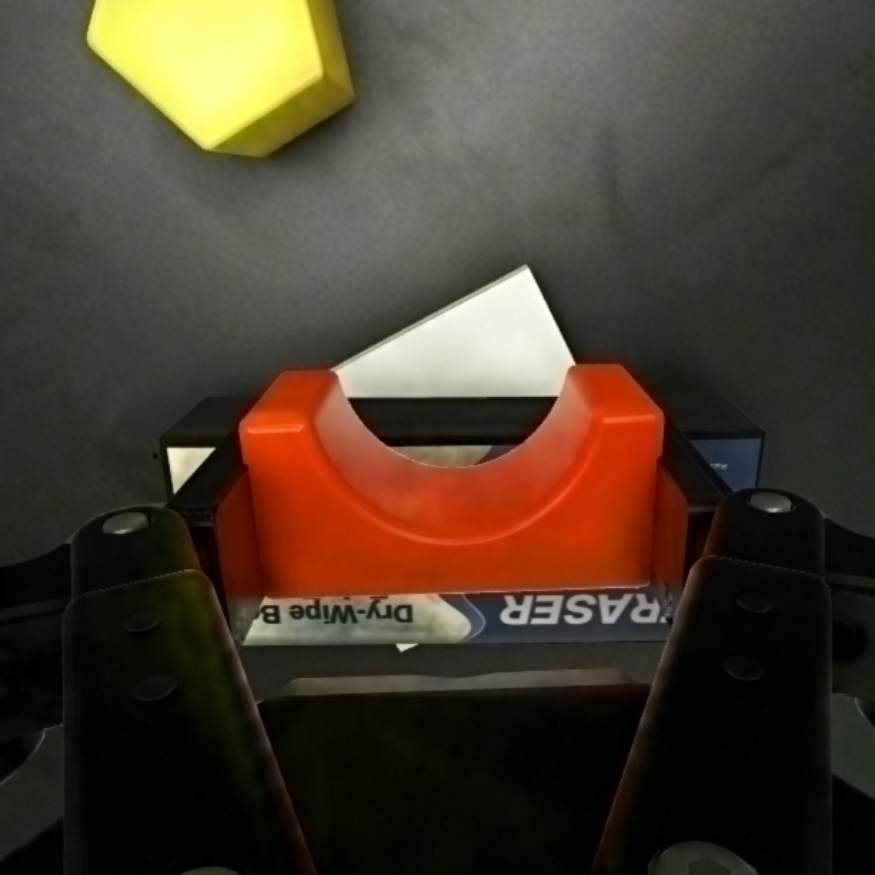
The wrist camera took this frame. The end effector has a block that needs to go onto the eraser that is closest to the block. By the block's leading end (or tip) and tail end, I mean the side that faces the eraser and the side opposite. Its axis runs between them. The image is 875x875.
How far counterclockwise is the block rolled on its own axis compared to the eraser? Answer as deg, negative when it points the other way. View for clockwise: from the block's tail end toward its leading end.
1

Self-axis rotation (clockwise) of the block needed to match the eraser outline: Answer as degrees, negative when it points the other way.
1

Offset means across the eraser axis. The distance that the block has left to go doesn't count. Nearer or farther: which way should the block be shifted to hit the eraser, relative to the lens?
Farther

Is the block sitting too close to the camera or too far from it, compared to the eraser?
Too close

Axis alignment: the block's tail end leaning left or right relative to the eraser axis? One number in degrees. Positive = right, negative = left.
1

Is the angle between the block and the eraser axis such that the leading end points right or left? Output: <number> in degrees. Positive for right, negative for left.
-1

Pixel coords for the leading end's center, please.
(455, 443)

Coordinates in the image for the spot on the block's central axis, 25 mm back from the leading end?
(456, 498)

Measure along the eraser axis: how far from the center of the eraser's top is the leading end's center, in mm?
18 mm

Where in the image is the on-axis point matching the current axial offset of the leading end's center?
(461, 587)

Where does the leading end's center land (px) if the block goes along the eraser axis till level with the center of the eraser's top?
(456, 415)
